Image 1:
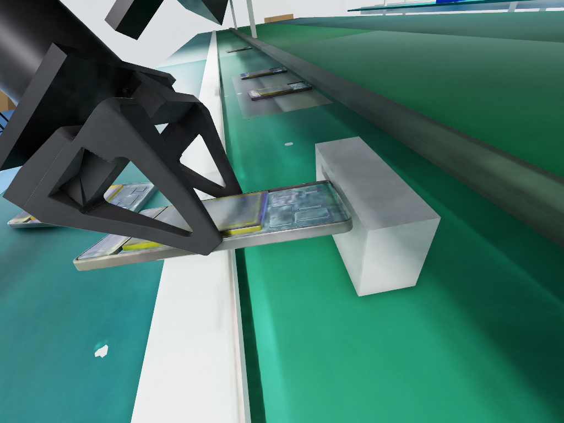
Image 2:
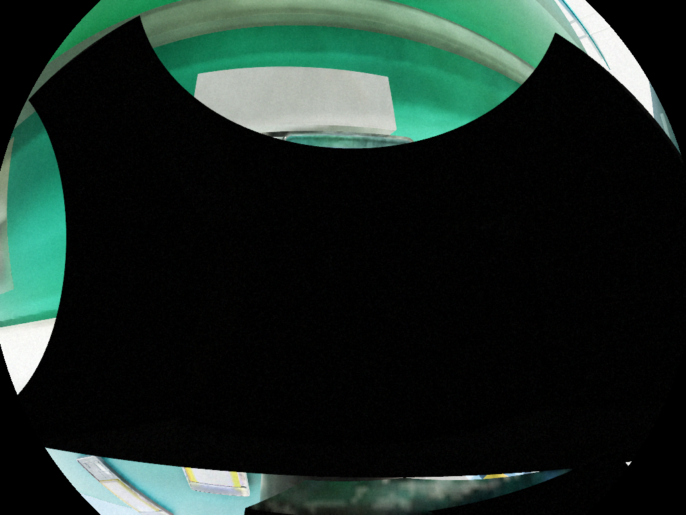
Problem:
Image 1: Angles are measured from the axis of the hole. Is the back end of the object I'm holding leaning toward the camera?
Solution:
No.

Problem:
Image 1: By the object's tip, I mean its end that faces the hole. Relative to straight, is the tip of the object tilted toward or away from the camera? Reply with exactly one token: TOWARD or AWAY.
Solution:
TOWARD

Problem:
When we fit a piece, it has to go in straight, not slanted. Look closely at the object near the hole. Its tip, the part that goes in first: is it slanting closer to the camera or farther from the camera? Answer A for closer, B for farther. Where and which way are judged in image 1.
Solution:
A

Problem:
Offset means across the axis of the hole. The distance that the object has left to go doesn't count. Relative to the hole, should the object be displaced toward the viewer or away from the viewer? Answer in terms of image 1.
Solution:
Away from the viewer

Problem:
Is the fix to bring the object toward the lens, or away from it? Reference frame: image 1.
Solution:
Away from the lens, 32 mm.

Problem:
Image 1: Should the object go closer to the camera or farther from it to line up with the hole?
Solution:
Farther

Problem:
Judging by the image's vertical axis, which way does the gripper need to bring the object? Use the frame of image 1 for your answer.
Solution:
Up
